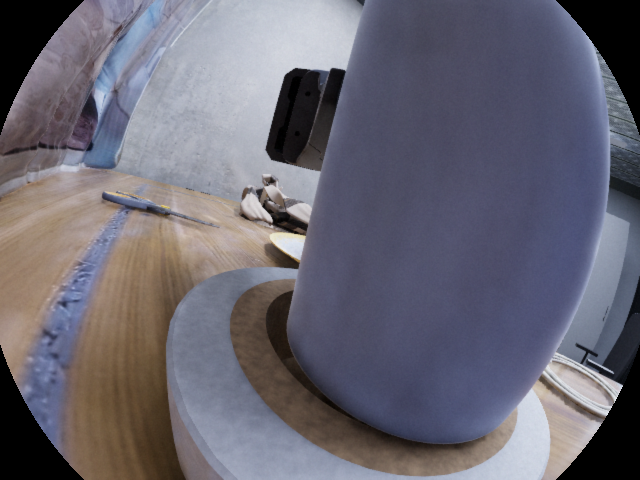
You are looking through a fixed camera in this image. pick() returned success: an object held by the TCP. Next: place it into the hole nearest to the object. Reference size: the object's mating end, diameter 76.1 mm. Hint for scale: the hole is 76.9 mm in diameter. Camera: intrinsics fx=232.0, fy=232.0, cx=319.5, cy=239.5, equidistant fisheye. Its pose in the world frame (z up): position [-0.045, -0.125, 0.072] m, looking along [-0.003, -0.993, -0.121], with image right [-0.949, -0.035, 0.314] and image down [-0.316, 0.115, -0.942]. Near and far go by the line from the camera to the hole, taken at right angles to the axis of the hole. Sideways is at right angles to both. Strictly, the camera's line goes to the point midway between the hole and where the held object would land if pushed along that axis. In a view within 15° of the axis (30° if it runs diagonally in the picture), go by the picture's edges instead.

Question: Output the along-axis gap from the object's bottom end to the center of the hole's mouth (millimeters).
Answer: 1.0 mm
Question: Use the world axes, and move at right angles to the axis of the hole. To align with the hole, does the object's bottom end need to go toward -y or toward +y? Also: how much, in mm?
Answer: -y, 6.3 mm
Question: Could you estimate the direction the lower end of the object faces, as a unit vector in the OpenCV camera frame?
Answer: [-0.29, 0.95, 0.12]
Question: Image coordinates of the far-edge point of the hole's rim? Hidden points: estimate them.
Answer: x=406, y=311
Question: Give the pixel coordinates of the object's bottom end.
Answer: x=406, y=350
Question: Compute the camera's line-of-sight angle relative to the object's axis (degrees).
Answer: 65°
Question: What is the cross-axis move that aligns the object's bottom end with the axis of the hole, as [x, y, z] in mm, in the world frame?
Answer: [3.7, -6.3, 0.0]
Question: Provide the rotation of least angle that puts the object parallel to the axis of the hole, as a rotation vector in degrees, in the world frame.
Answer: [0, -1, 0]
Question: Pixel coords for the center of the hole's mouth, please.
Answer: x=389, y=340
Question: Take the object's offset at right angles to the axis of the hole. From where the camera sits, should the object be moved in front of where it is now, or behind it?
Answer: behind
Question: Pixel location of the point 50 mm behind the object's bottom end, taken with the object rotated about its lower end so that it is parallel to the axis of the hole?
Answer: x=469, y=185
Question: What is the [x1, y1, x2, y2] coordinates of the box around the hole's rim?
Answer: [265, 288, 493, 437]
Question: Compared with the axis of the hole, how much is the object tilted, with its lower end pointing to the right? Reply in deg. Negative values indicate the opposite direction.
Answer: +1
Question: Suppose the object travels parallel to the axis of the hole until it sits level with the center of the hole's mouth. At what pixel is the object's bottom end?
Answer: x=404, y=352
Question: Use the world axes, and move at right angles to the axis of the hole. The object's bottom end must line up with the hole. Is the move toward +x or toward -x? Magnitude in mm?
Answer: +x, 3.7 mm
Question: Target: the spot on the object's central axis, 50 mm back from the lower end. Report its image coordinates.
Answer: x=465, y=184
